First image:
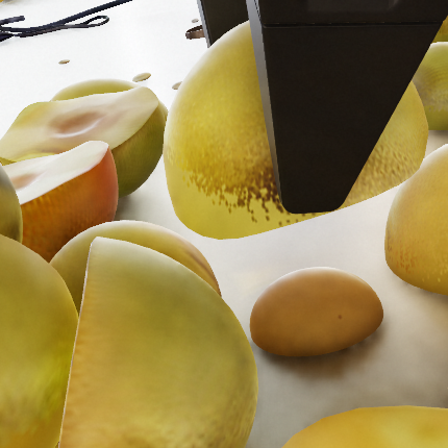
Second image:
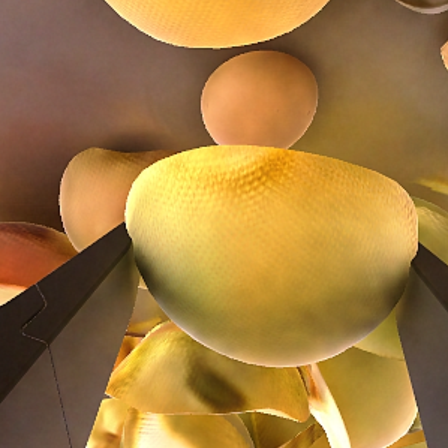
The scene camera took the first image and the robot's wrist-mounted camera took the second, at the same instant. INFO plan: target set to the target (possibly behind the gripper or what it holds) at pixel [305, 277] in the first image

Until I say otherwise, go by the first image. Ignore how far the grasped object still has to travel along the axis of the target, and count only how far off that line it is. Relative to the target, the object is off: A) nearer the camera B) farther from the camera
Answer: A
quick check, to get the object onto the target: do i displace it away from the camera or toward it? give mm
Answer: away from the camera, 2.7 mm
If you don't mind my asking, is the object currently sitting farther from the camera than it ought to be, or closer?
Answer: closer
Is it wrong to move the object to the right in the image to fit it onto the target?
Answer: Yes
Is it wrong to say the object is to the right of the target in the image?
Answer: No
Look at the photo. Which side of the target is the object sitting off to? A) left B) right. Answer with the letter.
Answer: B
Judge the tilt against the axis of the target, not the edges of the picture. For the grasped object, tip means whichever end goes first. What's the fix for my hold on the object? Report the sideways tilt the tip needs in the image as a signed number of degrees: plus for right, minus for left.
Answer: -4.0°
